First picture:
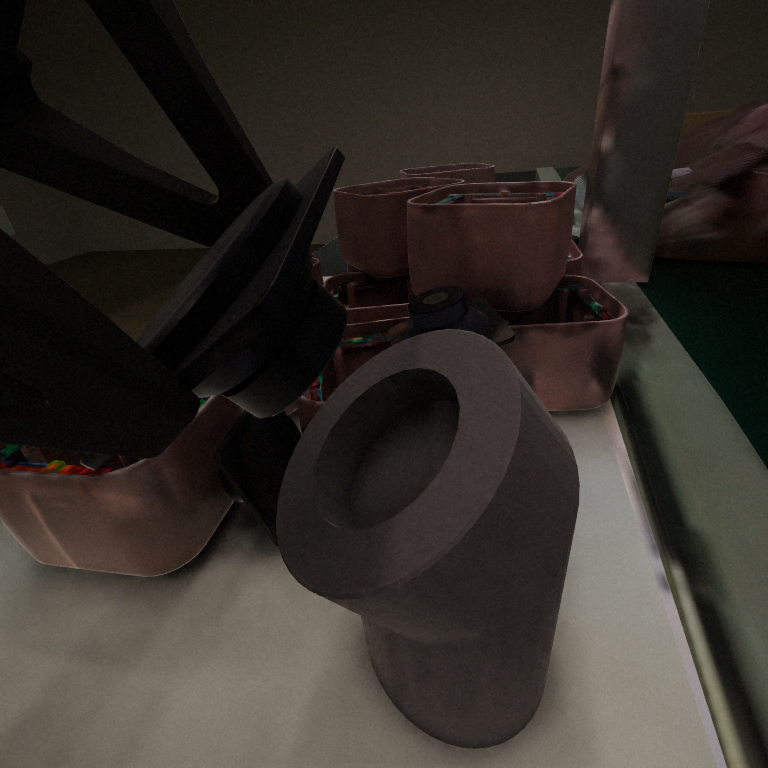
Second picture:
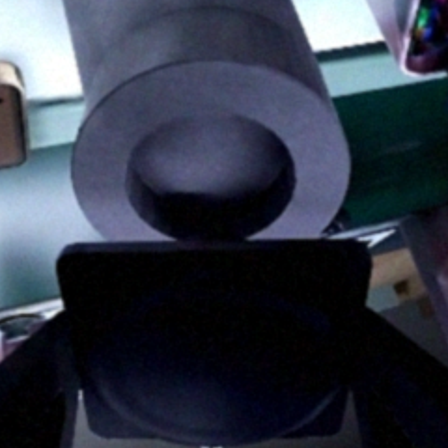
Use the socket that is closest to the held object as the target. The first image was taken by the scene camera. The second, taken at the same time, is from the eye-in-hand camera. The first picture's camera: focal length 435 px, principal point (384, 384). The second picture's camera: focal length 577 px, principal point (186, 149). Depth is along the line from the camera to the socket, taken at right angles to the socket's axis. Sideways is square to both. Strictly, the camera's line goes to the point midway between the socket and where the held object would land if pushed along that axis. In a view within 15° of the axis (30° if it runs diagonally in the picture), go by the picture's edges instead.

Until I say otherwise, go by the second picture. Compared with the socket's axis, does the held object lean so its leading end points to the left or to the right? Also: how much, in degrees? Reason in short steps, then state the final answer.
Leading end at (212, 280)
20 mm back along its center line: (214, 357)
If it were straight, that would be at (214, 361)
The difference has a component of 0.0 px to the left
At about 5.33 px/mm, that's 0.0 / 5.33 = 0.0 mm
Its tail end leans asin(0.0 / 20) = 0° that way
So: 0°
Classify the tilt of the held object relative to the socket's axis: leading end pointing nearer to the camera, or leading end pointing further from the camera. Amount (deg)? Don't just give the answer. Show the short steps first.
If it were straight, the held object would be seen about 49° from end-on
It's seen about 45° from end-on
Its tail end leans 49 - 45 = 4° nearer to the camera, so its leading end points further from the camera
So: Further, 4°
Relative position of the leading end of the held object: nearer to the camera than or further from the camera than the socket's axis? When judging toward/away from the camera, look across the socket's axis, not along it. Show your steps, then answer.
The second picture: leading end at (212, 280), socket at (209, 183)
The first picture: leading end at (300, 360), socket at (379, 440)
Let g be the gap along the axis, d the offset away from the second picture's camera, and s the offset to the right in the second picture
s ≈ -0.1 mm
In the second picture it looks 20.8 mm out along the axis: 0.64 g + 0.77 d = 20.8
In the first picture it looks 22.5 mm out along the axis: 0.81 g - 0.39 d + 0.45 s = 22.5
Solving: g = 29.2 mm, d = 2.8 mm
So: Further
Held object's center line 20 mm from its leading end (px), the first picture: (214, 294)
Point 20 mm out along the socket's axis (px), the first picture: (322, 392)
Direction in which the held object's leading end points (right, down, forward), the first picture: [0.67, 0.56, 0.49]
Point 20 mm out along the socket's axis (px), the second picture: (211, 239)
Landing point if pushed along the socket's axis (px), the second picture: (209, 192)
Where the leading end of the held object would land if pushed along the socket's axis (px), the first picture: (389, 437)
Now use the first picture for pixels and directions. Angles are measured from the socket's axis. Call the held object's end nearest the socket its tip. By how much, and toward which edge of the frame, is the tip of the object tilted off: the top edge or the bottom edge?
3° toward the top edge
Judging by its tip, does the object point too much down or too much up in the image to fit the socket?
up
